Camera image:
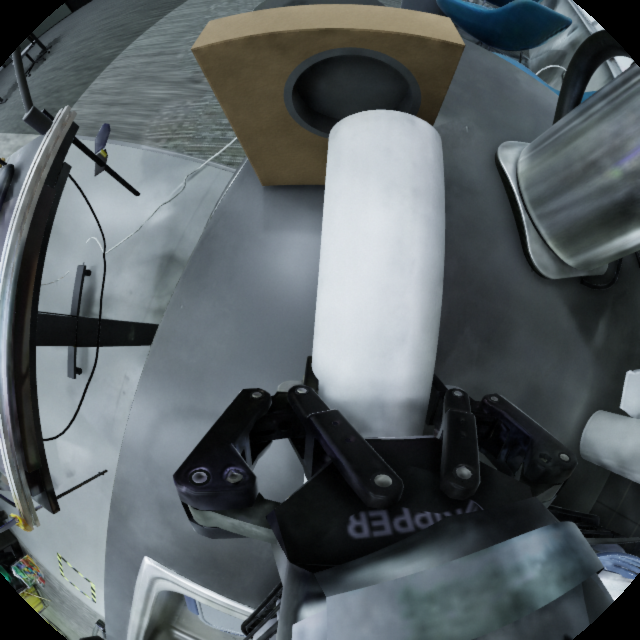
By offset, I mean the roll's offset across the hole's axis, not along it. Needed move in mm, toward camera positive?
13.4 mm
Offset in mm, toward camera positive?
-13.4 mm
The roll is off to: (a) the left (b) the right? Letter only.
b
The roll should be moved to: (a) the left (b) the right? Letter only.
a
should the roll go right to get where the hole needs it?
no
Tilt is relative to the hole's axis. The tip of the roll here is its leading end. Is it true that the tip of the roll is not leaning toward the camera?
No
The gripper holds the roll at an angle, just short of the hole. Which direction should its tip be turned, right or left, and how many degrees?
Left, 3 degrees
